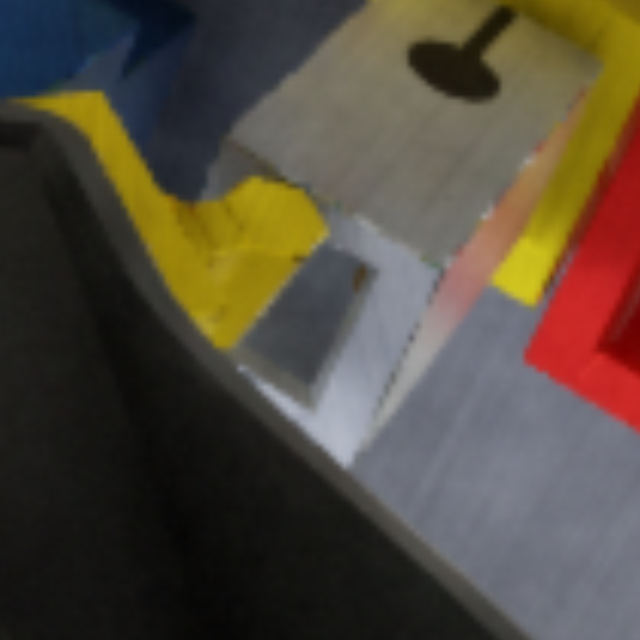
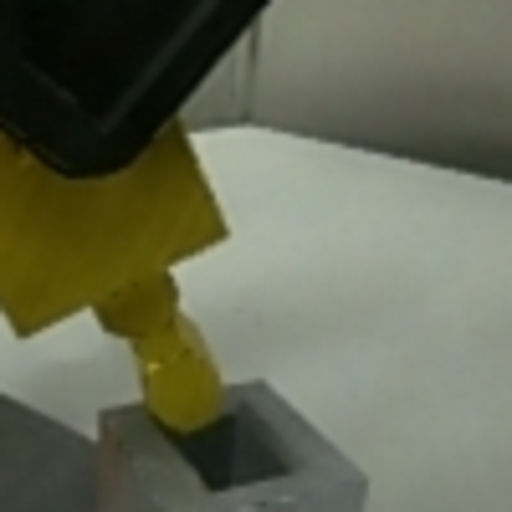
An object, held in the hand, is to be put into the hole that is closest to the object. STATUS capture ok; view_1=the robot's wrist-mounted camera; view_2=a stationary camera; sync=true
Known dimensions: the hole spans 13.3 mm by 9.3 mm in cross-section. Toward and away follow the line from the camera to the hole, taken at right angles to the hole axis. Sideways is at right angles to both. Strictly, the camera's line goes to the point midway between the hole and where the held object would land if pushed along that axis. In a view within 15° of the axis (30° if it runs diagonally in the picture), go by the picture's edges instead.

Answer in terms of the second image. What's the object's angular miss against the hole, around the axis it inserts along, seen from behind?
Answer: 12.6 degrees clockwise
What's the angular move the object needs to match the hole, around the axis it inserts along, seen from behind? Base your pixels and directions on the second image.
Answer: 12.6 degrees counterclockwise
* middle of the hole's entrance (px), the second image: [225, 440]
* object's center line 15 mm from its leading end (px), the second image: [131, 284]
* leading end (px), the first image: [280, 256]
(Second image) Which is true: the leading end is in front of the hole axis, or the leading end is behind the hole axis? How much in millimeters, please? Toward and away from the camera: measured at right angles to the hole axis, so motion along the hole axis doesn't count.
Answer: 4.4 mm behind
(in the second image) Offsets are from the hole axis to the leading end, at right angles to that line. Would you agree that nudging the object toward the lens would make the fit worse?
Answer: No
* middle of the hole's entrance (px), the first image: [285, 305]
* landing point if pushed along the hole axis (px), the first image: [292, 242]
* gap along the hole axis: 2.4 mm
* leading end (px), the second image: [190, 397]
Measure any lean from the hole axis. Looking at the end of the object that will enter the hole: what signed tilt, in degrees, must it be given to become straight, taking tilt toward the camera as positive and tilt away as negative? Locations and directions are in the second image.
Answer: 7.7°
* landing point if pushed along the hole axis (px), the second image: [190, 416]
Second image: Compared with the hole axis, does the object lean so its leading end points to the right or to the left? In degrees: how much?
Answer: 24.6° right
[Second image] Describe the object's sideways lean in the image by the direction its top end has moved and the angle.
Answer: Left, 24.6°
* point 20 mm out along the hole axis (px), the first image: [175, 430]
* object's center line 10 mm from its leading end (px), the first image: [188, 271]
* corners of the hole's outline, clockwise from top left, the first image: [261, 204], [371, 272], [310, 405], [204, 337]
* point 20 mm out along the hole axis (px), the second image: [236, 259]
